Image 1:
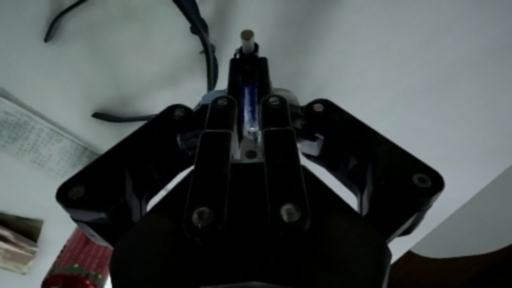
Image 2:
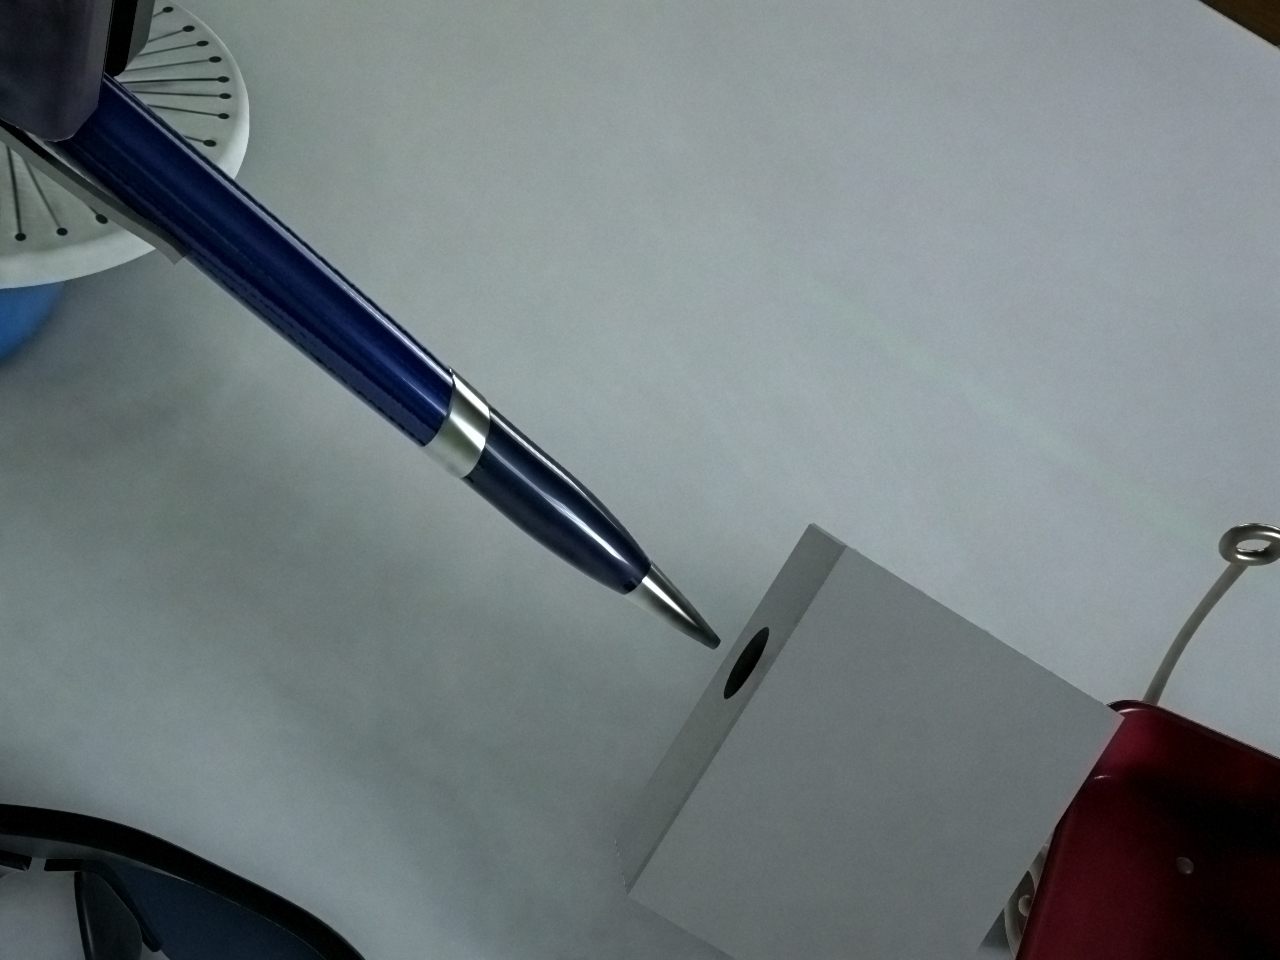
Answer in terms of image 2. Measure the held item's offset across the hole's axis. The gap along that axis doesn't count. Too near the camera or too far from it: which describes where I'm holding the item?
Too far from it.
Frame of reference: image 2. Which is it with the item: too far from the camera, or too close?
Too far from the camera, 6.2 mm.
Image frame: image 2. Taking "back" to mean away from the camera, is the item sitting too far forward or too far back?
too far back
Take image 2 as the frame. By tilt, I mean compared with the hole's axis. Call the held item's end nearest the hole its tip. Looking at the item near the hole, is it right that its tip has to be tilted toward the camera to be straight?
Yes
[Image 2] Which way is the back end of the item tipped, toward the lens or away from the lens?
Toward the lens
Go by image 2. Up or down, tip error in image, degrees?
Down 7.8°
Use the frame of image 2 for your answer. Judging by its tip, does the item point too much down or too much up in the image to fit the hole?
down
